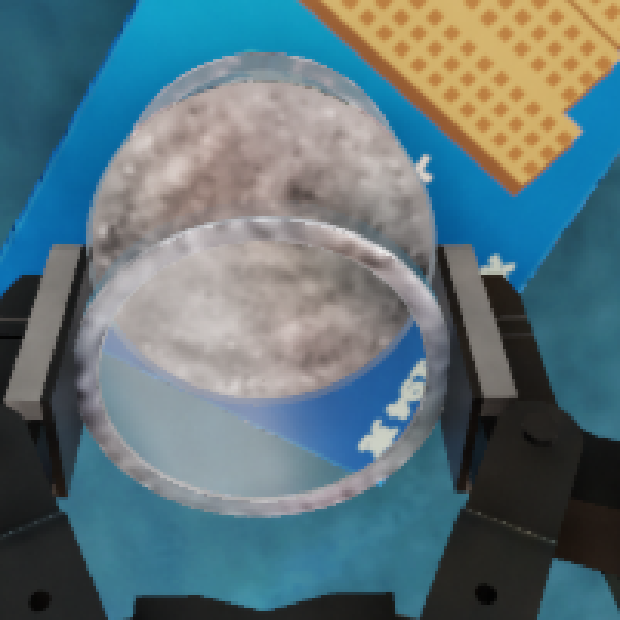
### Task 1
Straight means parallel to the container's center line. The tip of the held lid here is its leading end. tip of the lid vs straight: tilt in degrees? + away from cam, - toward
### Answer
-11°

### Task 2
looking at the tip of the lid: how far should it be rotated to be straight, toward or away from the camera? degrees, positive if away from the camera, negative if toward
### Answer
+11°

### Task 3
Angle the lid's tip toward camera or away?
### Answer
away

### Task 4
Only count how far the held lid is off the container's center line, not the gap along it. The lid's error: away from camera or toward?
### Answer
Away from the camera.

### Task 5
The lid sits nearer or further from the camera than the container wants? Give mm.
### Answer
Further, 16.1 mm.

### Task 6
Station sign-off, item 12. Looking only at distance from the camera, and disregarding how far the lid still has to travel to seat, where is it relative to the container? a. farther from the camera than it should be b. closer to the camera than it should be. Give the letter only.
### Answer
a
